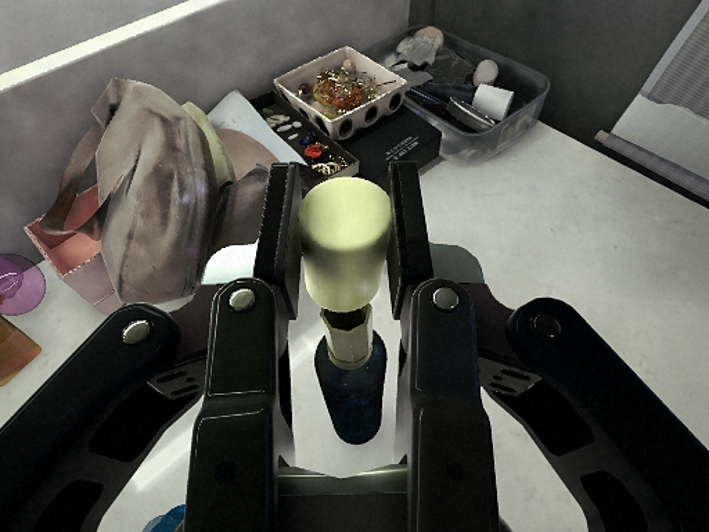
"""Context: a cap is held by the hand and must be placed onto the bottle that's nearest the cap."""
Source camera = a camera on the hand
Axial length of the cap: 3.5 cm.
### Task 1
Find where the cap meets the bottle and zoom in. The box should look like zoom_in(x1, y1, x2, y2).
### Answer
zoom_in(220, 180, 440, 400)
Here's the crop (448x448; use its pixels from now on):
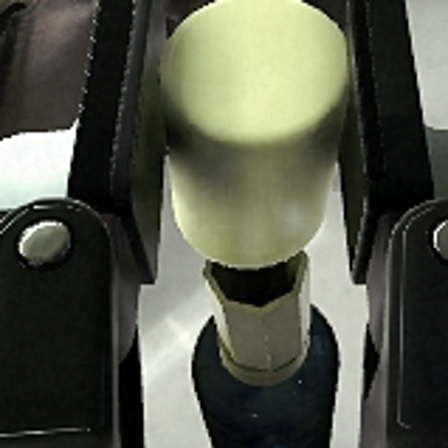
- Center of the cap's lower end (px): (250, 201)
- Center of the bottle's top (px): (256, 265)
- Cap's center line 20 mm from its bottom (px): (250, 131)
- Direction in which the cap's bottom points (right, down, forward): [-0.02, 0.52, 0.85]
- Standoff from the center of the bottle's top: 27.9 mm
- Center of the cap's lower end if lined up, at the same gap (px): (244, 188)
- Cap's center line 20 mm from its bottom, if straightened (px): (240, 127)
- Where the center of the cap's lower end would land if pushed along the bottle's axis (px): (261, 277)

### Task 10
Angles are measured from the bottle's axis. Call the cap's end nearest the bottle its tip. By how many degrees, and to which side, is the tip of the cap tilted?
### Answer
4° to the left

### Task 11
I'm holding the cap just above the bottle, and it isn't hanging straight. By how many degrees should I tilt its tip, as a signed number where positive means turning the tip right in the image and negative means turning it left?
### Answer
4°

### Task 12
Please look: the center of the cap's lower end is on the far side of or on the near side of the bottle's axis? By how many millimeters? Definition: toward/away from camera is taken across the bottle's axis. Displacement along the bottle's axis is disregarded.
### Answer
2.7 mm to the near side

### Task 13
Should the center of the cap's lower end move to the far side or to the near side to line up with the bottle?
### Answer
Far side
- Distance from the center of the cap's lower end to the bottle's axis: 2.8 mm
